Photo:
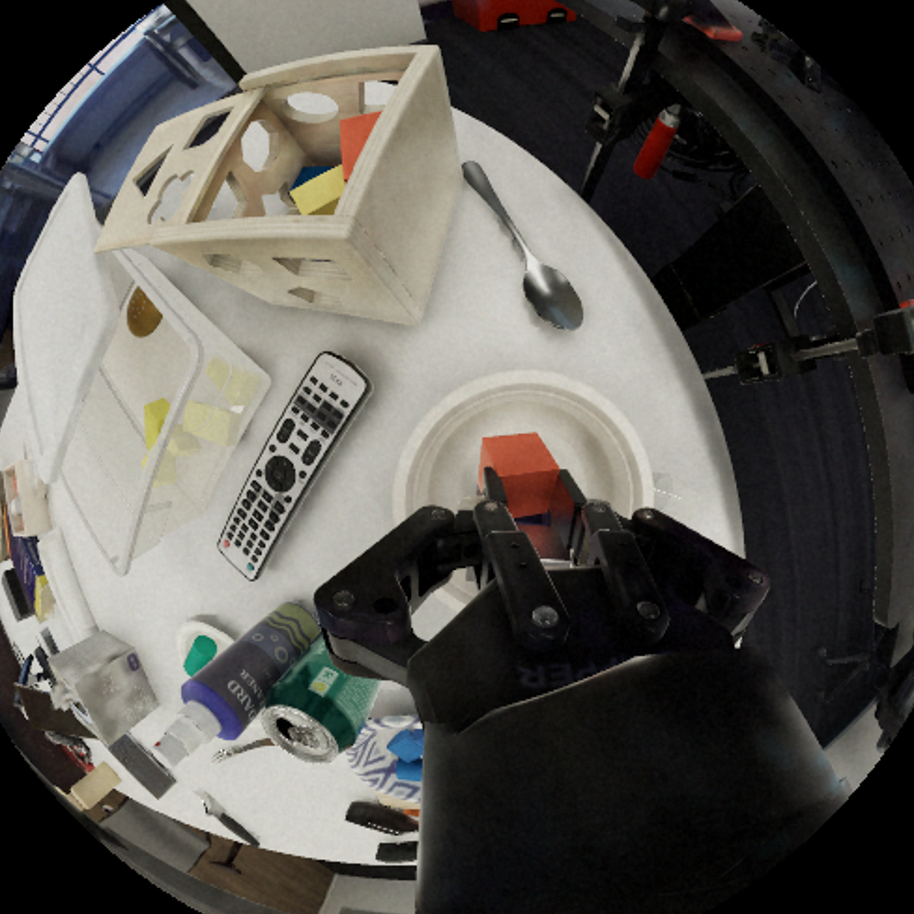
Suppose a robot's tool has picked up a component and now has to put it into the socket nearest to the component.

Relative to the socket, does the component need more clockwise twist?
Yes.
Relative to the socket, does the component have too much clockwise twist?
No.
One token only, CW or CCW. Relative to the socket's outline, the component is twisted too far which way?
CCW
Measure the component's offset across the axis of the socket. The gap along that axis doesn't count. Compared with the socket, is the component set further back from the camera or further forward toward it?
Further forward
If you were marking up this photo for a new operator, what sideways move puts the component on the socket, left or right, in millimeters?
Right, 4.1 mm
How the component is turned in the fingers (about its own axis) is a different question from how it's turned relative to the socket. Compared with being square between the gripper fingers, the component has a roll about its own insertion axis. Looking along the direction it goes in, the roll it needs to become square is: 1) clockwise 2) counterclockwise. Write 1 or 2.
1
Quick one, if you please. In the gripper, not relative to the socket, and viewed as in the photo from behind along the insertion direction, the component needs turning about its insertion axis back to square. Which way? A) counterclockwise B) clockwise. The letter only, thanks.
B
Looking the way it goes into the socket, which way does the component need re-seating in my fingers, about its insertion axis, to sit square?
Clockwise
